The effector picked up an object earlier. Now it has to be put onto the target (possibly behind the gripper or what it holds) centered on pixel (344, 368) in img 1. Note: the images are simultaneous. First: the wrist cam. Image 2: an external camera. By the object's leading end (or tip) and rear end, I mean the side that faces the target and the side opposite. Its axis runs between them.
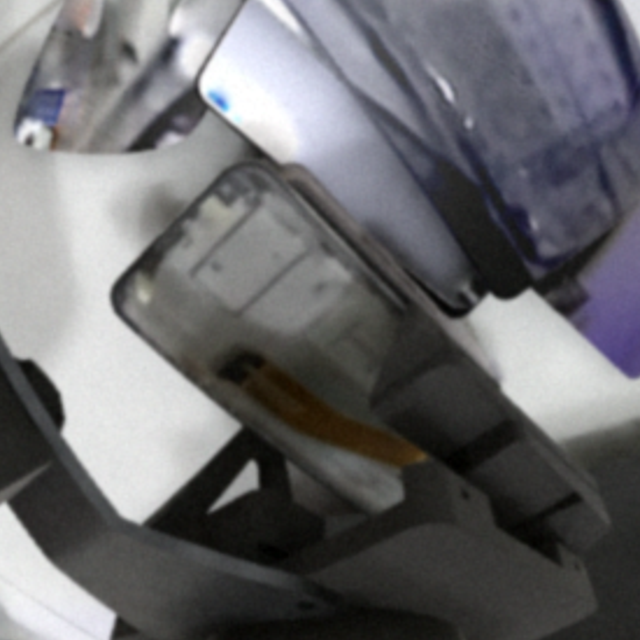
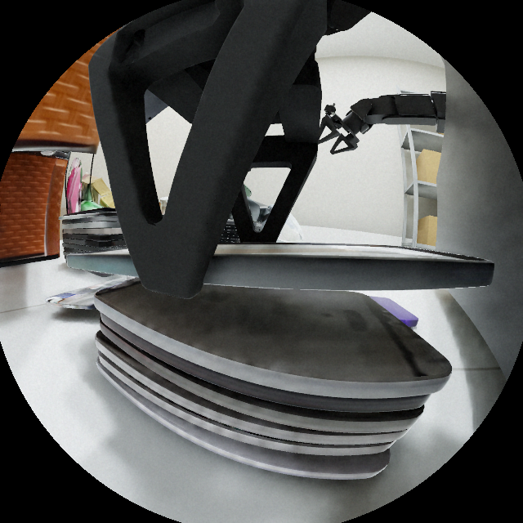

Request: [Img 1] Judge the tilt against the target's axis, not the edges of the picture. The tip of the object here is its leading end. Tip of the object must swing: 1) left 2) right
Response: 1
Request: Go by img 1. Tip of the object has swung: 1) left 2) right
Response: 2
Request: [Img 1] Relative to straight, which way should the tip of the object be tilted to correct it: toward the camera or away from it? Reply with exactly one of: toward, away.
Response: toward
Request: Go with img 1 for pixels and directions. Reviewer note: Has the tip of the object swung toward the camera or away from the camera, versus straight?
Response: The tip has swung 4° away from the camera.
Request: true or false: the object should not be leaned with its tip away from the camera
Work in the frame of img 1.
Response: true
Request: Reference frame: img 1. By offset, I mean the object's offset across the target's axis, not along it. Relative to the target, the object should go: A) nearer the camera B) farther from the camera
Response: B
